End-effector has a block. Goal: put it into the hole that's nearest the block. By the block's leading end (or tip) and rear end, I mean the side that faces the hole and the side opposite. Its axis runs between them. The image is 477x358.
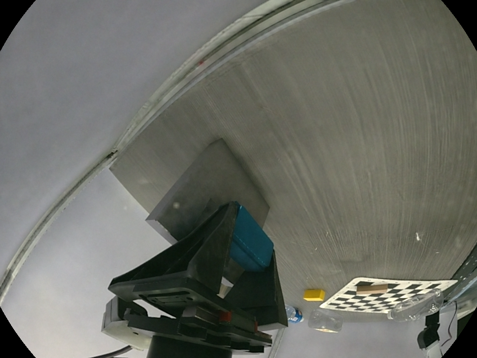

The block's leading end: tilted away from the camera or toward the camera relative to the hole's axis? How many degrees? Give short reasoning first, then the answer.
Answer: Leading end at (234, 241)
20 mm back along its center line: (252, 239)
If it were straight, that would be at (252, 241)
The difference has a component of 0.5 px away from the camera
At about 0.7 px/mm, that's 0.5 / 0.7 = 0.7 mm
Its rear end leans asin(0.7 / 20) = 2° that way, so its leading end points toward the camera
So: Toward, 2°
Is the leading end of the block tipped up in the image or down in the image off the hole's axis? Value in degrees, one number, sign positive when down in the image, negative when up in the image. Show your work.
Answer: Leading end at (234, 241)
20 mm back along its center line: (252, 239)
If it were straight, that would be at (252, 241)
The difference has a component of 2.0 px up in the image
At about 1.17 px/mm, that's 2.0 / 1.17 = 1.7 mm
Its rear end leans asin(1.7 / 20) = 5° that way, so its leading end points down in the image
So: +5
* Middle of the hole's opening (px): (224, 236)
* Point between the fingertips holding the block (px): (243, 233)
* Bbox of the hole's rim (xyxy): [190, 197, 248, 269]
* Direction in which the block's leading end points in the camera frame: [-0.78, 0.28, 0.56]
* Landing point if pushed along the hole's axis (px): (226, 240)
